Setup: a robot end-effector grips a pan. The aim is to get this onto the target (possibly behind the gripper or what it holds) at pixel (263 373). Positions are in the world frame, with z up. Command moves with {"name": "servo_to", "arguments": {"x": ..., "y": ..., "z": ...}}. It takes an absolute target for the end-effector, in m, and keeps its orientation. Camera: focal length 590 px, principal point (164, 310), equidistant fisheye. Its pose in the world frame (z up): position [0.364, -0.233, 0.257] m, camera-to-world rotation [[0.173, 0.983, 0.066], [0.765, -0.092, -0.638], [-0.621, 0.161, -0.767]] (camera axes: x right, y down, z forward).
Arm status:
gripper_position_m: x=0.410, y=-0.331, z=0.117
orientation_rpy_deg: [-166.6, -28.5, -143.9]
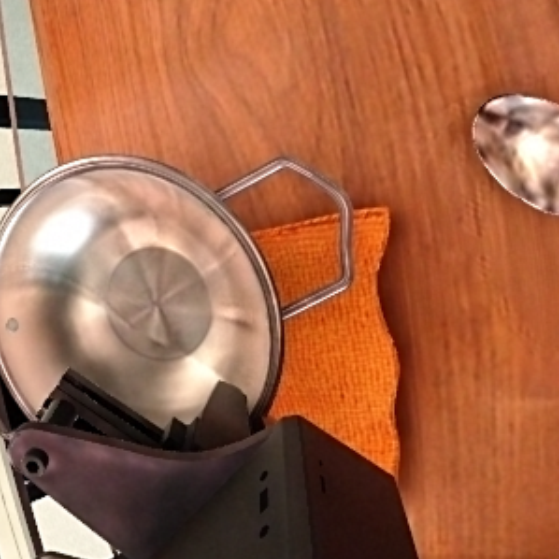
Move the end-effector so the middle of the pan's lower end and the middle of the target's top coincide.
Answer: {"name": "servo_to", "arguments": {"x": 0.442, "y": -0.315, "z": 0.084}}
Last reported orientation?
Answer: [-166.6, -28.5, -143.9]
